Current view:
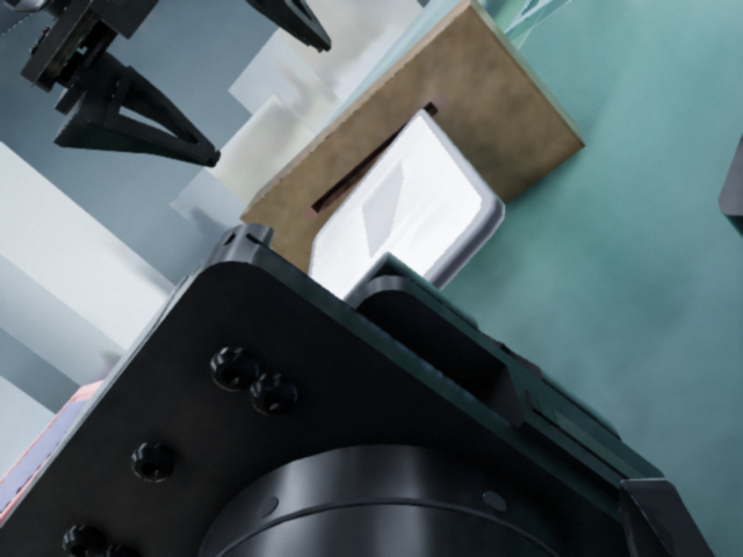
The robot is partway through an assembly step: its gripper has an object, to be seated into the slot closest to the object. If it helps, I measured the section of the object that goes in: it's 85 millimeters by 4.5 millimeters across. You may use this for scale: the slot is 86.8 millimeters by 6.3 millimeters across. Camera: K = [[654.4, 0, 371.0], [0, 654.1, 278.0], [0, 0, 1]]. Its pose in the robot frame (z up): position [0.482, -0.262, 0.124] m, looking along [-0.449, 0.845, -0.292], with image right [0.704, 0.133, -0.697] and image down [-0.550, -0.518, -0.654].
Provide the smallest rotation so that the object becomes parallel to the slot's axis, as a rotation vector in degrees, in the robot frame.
[0, 0, -13]
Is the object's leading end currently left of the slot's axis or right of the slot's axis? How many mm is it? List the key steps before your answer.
Leading end at (369, 177), slot at (371, 161)
Gap along the axis ≈ 17.0 mm
Pushed straight in, it lands at (373, 164)
Its miss has a component of 3.2 px right
Scale that way ≈ 1.93 px/mm
Offset = 3.2 / 1.93 = 1.7 mm
Final answer: 1.7 mm right
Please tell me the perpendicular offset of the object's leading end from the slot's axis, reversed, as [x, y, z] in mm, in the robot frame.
[0.3, 0.0, 2.0]
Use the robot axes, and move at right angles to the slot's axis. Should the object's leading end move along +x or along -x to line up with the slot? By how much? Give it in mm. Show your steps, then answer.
Move right ≈ -1.6 mm, along [0.45, 0.00, -0.89]
Move farther from the camera ≈ -1.2 mm, along [-0.89, 0.00, -0.45]
x: -1.6 × 0.45 + -1.2 × -0.89 = 0.3 mm
Final answer: 0.3 mm +x
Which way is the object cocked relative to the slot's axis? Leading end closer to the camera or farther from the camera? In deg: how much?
12 degrees farther
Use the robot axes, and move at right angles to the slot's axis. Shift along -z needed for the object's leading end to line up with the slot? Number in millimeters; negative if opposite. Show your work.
Move right ≈ -1.6 mm, along [0.45, 0.00, -0.89]
Move farther from the camera ≈ -1.2 mm, along [-0.89, 0.00, -0.45]
z: -1.6 × -0.89 + -1.2 × -0.45 = 2.0 mm
Final answer: -2.0
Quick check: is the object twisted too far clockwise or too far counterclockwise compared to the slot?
counterclockwise
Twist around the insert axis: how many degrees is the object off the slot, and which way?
7°, counterclockwise
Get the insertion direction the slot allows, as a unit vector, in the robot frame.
[0.00, 1.00, 0.00]
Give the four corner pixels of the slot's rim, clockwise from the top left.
(310, 206), (430, 101), (439, 111), (318, 214)
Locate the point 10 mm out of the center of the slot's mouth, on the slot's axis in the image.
(368, 168)
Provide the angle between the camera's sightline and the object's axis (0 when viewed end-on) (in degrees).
13
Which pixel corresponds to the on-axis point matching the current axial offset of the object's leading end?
(366, 173)
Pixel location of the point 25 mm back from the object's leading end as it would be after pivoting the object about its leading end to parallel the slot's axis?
(361, 198)
